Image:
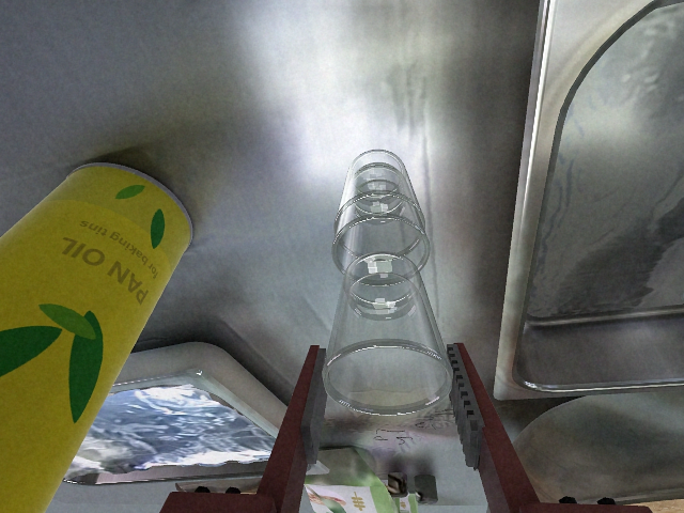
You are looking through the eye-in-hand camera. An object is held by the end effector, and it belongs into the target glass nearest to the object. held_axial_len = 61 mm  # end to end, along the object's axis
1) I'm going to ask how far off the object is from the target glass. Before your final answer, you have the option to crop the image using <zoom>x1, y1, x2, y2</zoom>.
<zoom>270, 140, 550, 420</zoom>
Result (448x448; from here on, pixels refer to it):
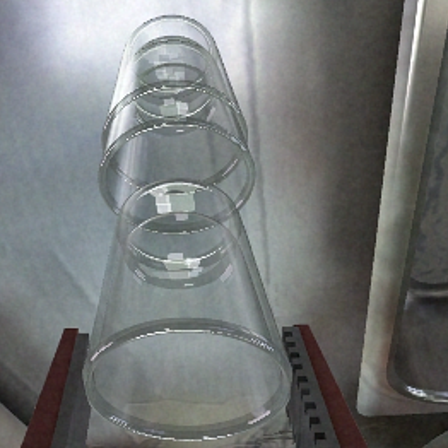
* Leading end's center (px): [177, 223]
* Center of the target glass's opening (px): [175, 184]
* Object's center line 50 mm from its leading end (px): [185, 355]
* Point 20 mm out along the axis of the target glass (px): [178, 229]
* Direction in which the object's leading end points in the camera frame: [0.05, -0.64, 0.77]
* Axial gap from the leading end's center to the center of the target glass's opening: 10 mm
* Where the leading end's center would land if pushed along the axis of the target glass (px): [176, 201]
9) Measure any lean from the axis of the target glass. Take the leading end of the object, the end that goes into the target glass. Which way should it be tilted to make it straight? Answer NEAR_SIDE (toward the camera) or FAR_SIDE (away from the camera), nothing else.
NEAR_SIDE
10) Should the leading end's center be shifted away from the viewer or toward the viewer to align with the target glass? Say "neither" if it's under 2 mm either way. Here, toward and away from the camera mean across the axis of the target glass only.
Toward
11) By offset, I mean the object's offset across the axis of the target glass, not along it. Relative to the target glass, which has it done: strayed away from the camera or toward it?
away
